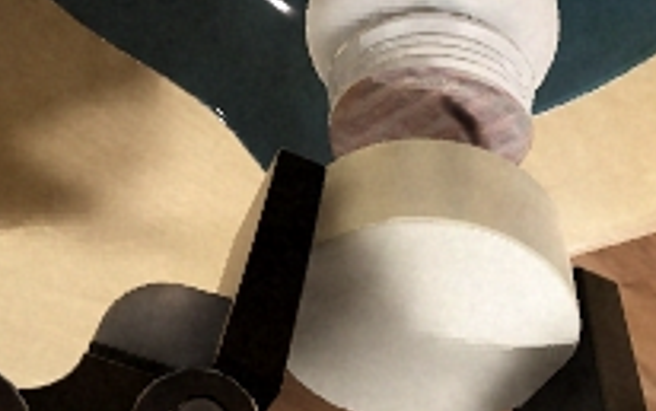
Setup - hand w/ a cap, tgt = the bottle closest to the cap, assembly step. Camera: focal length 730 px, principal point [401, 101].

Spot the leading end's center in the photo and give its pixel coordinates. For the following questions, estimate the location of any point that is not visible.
[424, 248]
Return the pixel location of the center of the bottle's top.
[426, 142]
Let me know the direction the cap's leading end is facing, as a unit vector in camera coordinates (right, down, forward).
[0.05, -0.56, 0.83]
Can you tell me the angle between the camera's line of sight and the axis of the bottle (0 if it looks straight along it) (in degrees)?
52
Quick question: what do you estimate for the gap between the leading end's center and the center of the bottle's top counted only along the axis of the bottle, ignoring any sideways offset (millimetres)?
22
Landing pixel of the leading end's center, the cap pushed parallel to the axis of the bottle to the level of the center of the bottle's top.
[426, 140]
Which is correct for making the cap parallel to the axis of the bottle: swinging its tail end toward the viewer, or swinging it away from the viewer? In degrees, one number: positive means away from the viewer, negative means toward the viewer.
15
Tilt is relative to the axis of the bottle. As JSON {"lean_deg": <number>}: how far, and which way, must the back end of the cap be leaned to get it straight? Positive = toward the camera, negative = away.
{"lean_deg": -15}
